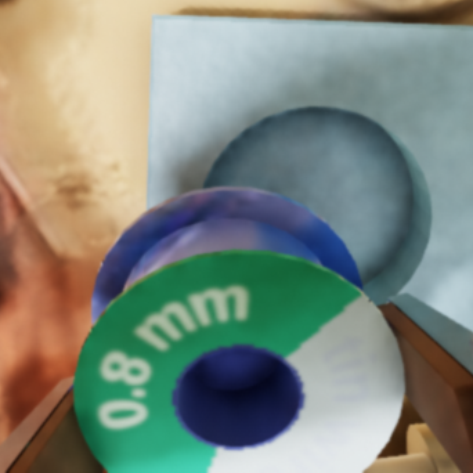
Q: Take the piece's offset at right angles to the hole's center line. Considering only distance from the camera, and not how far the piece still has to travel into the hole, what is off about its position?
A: It is too far from the camera

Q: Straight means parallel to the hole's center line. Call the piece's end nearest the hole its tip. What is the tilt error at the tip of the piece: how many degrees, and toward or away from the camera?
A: 9.7° toward the camera

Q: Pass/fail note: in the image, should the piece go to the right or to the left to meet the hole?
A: To the right

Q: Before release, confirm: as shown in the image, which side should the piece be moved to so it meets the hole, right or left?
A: Right

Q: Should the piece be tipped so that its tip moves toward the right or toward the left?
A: Its tip should move toward the right.

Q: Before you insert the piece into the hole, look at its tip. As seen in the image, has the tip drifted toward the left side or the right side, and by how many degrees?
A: The left side, 2.9 degrees
